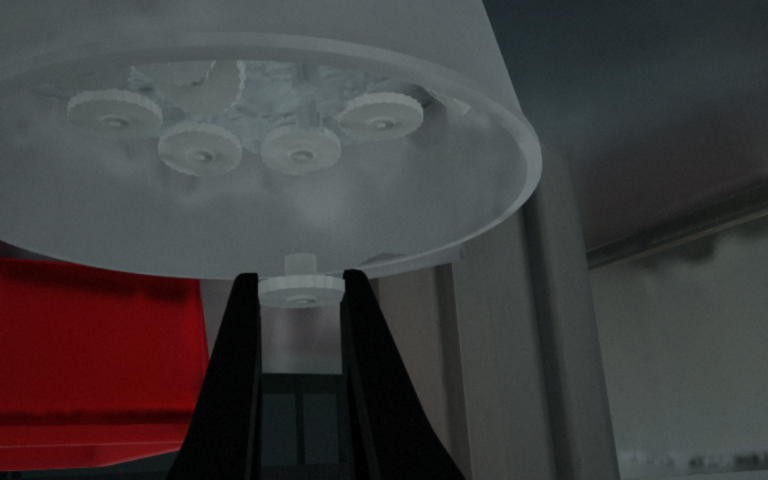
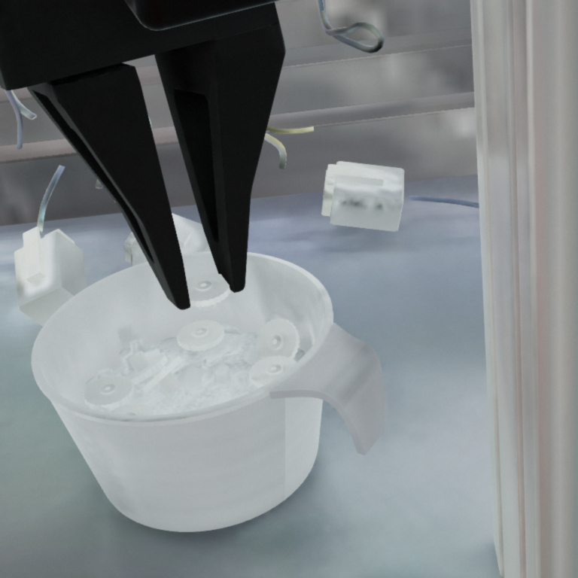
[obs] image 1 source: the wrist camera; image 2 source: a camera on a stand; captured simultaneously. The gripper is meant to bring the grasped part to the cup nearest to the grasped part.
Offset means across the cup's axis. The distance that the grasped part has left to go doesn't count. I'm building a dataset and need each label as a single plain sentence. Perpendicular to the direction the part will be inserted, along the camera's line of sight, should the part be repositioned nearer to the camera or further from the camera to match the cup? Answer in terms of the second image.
It should be repositioned further from the camera.
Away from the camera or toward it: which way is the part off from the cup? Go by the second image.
toward
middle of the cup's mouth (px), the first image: (251, 205)
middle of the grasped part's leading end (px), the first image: (300, 257)
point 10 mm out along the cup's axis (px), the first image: (252, 264)
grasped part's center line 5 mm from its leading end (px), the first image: (301, 286)
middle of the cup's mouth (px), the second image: (181, 325)
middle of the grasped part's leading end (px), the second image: (207, 306)
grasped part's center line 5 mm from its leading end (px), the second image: (204, 292)
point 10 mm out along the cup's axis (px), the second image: (175, 298)
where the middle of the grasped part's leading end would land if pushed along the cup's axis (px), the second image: (211, 326)
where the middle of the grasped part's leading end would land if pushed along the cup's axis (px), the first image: (299, 216)
